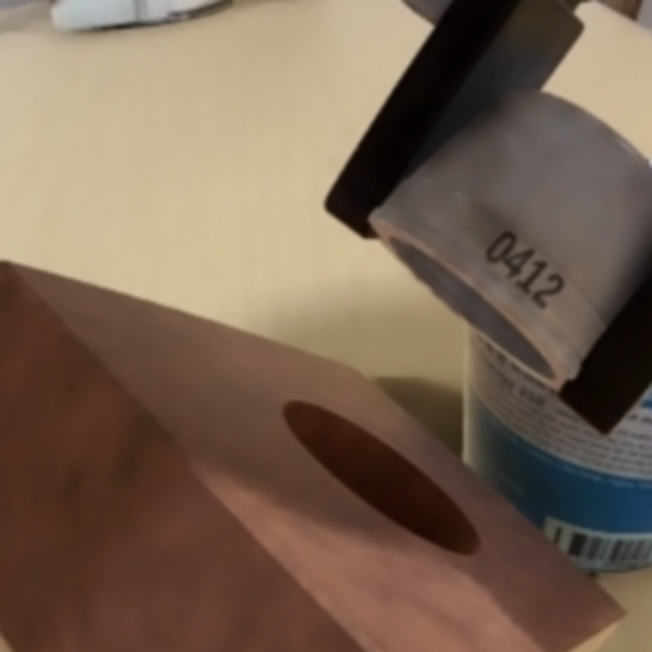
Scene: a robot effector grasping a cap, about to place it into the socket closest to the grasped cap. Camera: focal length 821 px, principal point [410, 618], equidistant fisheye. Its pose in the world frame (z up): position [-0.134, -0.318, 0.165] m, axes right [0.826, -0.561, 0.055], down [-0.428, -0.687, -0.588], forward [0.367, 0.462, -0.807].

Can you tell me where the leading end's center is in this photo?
[472, 308]
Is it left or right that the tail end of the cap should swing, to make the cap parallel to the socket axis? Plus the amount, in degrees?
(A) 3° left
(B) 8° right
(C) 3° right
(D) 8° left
A
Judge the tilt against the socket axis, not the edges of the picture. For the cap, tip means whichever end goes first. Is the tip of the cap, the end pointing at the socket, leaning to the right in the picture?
No
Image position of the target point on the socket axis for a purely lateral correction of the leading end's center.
[499, 327]
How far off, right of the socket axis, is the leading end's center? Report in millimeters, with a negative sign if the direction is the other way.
-4.0
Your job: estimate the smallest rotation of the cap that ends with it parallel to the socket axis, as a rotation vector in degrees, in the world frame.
[2, -9, -2]
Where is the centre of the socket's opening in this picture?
[385, 474]
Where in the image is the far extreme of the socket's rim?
[398, 452]
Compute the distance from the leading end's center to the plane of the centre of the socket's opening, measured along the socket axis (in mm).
24.9 mm
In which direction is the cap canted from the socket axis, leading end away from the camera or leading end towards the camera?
towards
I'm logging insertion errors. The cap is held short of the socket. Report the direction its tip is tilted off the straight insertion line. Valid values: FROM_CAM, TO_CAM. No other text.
TO_CAM
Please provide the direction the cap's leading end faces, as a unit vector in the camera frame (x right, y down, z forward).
[-0.65, 0.73, 0.20]
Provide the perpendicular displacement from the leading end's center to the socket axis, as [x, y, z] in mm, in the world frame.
[7.6, 3.1, -6.9]
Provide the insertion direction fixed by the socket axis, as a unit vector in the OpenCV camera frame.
[-0.60, 0.72, 0.35]
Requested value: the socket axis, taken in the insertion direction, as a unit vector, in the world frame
[-0.67, 0.00, -0.74]
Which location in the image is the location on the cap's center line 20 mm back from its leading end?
[580, 190]
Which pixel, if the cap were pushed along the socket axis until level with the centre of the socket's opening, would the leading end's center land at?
[348, 470]
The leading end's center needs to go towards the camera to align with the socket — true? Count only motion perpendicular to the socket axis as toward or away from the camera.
no
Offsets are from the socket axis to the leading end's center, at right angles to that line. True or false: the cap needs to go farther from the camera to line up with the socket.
True
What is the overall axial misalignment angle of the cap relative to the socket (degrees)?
9°
